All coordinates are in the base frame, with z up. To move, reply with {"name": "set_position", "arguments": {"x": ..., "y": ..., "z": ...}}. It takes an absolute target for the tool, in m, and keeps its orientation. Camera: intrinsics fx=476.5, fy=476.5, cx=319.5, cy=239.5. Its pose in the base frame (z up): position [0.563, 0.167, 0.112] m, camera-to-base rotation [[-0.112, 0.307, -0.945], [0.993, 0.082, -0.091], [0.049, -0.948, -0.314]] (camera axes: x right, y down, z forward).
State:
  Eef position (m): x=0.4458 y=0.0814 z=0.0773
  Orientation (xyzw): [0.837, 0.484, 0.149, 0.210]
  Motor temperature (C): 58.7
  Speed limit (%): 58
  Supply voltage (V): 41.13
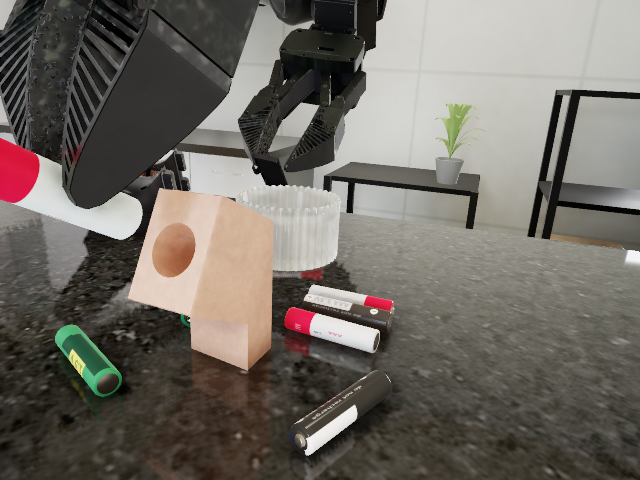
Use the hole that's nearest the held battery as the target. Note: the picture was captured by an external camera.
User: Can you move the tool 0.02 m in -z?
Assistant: {"name": "set_position", "arguments": {"x": 0.4458, "y": 0.0814, "z": 0.0573}}
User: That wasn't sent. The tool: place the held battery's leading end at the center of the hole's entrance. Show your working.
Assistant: Now at x=0.4458 y=0.0814 z=0.0773
Move by x=-0.0117 y=0.0098 z=-0.0137
x: 0.4458 - 0.0117 = 0.4341
y: 0.0814 + 0.0098 = 0.0912
z: 0.0773 - 0.0137 = 0.0636
=> {"name": "set_position", "arguments": {"x": 0.4341, "y": 0.0912, "z": 0.0636}}
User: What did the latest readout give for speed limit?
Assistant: 58%
